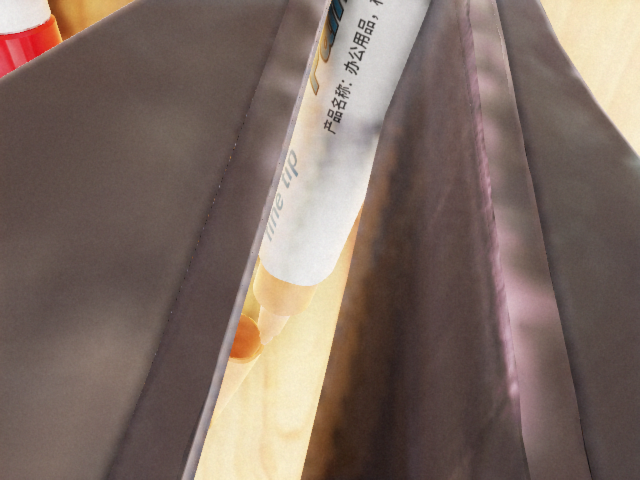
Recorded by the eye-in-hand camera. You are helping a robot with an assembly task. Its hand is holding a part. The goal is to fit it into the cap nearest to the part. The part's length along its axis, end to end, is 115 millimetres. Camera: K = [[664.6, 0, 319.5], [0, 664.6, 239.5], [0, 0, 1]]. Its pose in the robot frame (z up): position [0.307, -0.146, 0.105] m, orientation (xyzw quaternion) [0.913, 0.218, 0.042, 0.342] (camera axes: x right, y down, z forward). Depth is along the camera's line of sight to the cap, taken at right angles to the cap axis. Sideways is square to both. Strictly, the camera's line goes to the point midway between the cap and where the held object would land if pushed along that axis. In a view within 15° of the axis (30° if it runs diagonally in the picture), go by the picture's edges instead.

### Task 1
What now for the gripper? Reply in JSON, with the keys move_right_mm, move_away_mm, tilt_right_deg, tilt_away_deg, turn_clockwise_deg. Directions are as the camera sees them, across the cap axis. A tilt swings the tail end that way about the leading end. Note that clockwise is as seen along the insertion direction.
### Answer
{"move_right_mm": -5.5, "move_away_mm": 2.2, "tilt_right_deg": 8, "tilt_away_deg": 6, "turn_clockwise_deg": 0}

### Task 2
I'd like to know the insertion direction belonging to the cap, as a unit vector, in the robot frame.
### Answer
[0.00, -1.00, 0.00]

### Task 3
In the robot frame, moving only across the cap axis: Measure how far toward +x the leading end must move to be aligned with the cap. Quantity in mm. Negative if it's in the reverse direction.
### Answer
-4.7

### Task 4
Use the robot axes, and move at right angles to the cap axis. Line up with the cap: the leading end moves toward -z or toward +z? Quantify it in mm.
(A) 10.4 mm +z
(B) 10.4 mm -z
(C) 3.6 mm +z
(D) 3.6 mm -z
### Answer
D

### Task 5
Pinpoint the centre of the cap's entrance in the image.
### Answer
(234, 334)

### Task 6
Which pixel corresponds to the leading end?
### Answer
(263, 342)

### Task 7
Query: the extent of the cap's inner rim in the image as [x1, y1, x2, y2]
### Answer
[206, 311, 260, 358]

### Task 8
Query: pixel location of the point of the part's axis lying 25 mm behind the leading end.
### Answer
(297, 252)

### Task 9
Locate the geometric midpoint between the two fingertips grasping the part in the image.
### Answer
(378, 12)

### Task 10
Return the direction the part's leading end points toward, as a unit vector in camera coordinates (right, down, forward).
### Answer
[-0.27, 0.68, 0.69]

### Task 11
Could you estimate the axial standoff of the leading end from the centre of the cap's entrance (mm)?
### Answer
4.7 mm

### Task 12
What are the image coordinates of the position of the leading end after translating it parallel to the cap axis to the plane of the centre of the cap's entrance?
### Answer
(254, 357)

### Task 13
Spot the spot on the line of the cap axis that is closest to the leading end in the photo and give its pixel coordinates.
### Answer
(242, 319)
